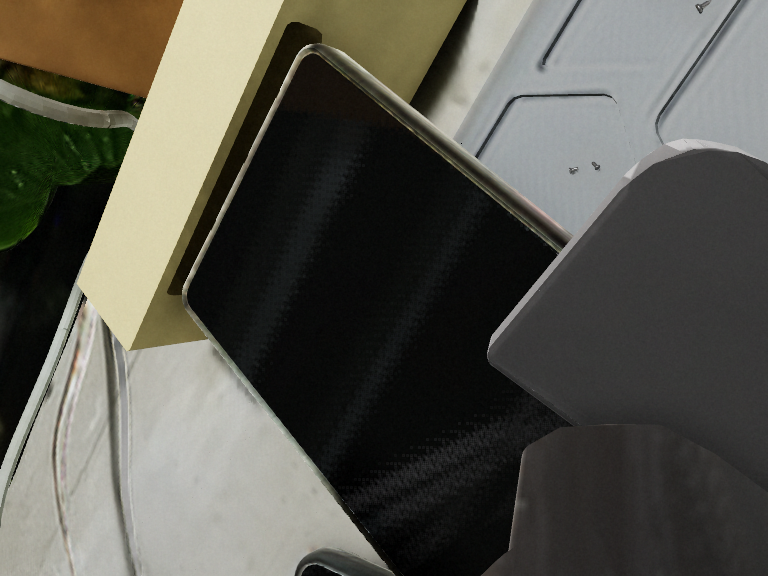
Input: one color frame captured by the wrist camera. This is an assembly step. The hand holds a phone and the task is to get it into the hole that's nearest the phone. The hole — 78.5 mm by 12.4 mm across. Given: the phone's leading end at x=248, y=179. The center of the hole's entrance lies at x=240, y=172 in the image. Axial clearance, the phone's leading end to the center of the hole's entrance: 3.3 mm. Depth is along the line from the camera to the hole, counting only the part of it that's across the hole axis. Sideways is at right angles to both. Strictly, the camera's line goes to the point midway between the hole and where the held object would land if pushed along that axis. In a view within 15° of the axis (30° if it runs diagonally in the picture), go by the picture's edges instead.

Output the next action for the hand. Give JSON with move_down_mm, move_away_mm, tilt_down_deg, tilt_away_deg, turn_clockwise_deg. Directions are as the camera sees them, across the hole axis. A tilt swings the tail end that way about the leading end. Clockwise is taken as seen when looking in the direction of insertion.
{"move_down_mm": 0.2, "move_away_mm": 0.1, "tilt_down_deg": -1, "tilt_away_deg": 0, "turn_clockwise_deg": -1}
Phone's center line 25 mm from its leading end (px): x=307, y=240
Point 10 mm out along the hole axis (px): x=263, y=195
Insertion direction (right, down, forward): [-0.65, -0.62, 0.43]
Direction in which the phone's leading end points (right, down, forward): [-0.64, -0.64, 0.43]
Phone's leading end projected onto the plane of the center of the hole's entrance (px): x=240, y=172
